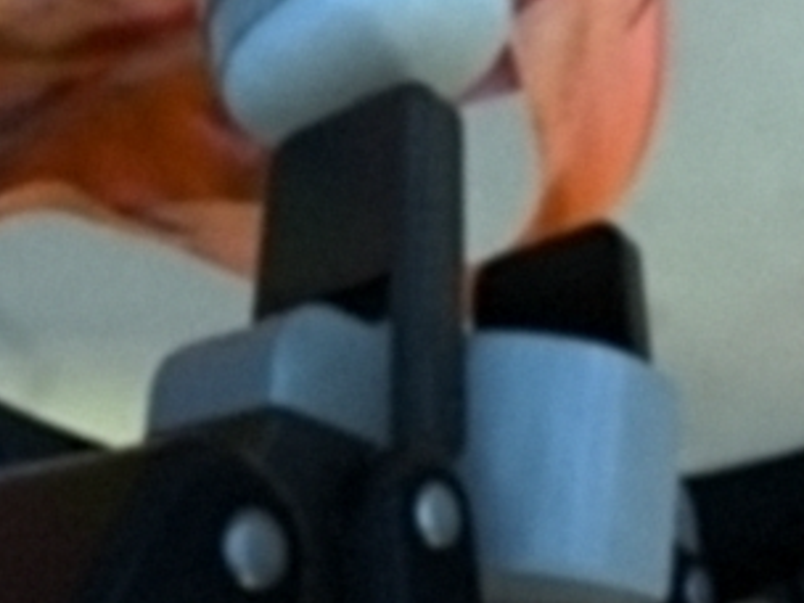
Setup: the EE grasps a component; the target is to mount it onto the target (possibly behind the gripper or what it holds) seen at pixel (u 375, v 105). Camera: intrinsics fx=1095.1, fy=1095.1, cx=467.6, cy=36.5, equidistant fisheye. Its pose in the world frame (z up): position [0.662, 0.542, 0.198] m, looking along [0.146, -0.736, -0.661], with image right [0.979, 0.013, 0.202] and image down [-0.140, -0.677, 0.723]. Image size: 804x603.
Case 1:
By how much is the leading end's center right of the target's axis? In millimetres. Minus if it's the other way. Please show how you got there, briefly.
Leading end at (468, 393), target at (375, 105)
Gap along the axis ≈ 38.1 mm
Pushed straight on, it lands at (405, 109)
Its miss has a component of 29.0 px right
Scale that way ≈ 8.25 px/mm
Offset = 29.0 / 8.25 = 3.5 mm
Final answer: 3.5

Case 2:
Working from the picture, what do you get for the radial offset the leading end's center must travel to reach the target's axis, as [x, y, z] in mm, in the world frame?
[-3.7, 1.6, 0.0]

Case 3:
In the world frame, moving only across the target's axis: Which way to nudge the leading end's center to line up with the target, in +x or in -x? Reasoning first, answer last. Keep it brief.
Move right ≈ -3.5 mm, along [1.00, 0.09, 0.00]
Move away from the camera ≈ -1.9 mm, along [0.09, -1.00, 0.00]
x: -3.5 × 1.0 + -1.9 × 0.09 = -3.7 mm
Final answer: -x

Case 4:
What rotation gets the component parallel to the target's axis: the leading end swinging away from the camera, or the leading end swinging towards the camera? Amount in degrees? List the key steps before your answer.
If it were straight, the component would be seen about 67° from end-on
It's seen about 73° from end-on
Its rear end leans 73 - 67 = 6° away from the camera, so its leading end points towards the camera
Final answer: Away, 6°

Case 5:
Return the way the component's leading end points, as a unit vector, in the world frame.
[0.32, 0.12, -0.94]

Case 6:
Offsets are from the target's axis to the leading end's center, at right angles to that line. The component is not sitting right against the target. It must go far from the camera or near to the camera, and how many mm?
Near to the camera, by 1.9 mm.

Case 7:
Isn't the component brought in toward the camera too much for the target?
No

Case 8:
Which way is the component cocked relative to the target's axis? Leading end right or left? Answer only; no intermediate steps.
Right

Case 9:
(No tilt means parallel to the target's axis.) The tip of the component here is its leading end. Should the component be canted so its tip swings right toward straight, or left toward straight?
Left
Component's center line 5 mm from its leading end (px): (462, 439)
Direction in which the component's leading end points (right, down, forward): [0.13, -0.80, 0.58]
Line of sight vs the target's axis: 51°
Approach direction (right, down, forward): [-0.20, -0.72, 0.66]
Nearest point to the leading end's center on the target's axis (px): (433, 393)
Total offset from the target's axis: 4.0 mm
